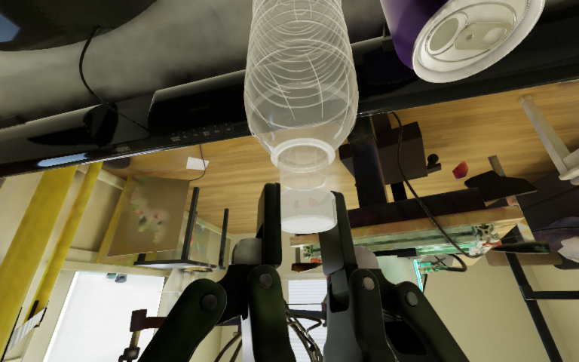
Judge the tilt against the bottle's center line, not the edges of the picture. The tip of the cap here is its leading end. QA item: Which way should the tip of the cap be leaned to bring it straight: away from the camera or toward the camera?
The tip should be leaned 2° toward the camera.
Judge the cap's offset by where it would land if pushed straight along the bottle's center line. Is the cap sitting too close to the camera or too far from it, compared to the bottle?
Too far
